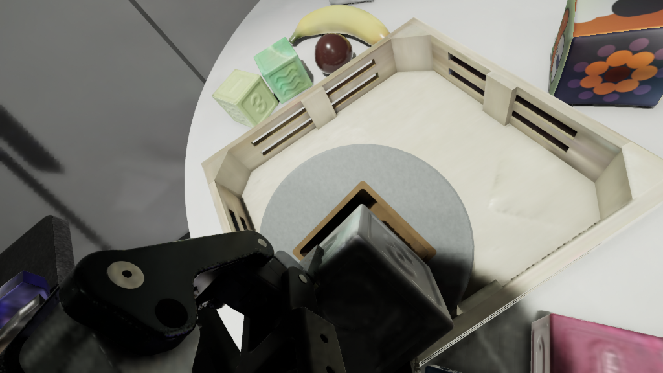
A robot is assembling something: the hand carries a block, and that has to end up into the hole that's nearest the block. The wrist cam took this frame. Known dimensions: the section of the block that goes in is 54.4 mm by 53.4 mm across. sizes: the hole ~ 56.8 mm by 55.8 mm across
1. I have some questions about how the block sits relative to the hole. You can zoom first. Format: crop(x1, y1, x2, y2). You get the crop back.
crop(270, 113, 530, 373)
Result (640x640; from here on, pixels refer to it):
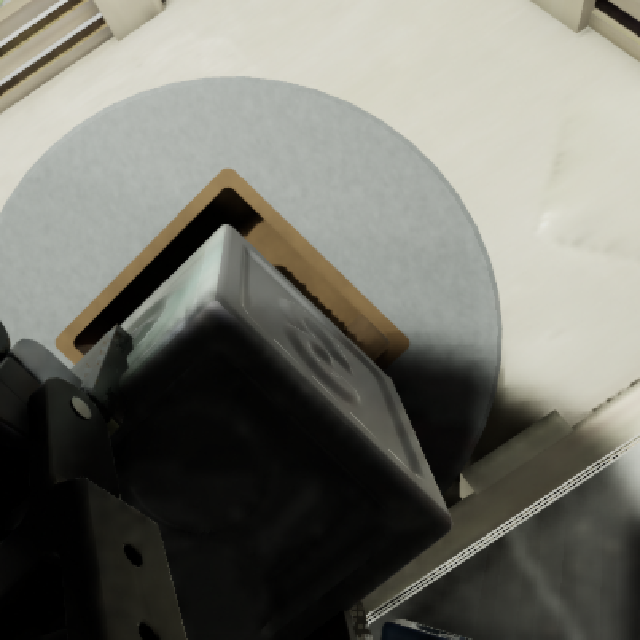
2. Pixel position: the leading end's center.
[227, 377]
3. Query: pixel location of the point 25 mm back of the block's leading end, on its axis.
[223, 430]
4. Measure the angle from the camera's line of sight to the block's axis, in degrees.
25
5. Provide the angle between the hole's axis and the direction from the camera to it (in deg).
20
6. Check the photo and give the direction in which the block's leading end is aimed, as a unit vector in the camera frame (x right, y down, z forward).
[0.13, -0.17, 0.98]
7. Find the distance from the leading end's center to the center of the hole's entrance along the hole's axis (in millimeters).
10.2
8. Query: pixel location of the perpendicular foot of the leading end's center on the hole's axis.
[228, 358]
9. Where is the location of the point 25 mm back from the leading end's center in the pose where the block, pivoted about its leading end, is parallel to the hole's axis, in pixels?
[228, 425]
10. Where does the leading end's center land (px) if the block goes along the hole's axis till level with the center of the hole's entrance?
[227, 361]
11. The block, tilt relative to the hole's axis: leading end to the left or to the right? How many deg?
2° right
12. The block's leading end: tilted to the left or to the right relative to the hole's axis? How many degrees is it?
2° right
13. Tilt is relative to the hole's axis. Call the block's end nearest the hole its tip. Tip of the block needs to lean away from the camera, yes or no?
Yes
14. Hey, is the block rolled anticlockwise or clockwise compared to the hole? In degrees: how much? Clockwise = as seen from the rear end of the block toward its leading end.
0°
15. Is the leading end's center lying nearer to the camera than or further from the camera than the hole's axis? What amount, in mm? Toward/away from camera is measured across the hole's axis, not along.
4.8 mm further
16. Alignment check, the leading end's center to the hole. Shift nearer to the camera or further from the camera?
Nearer
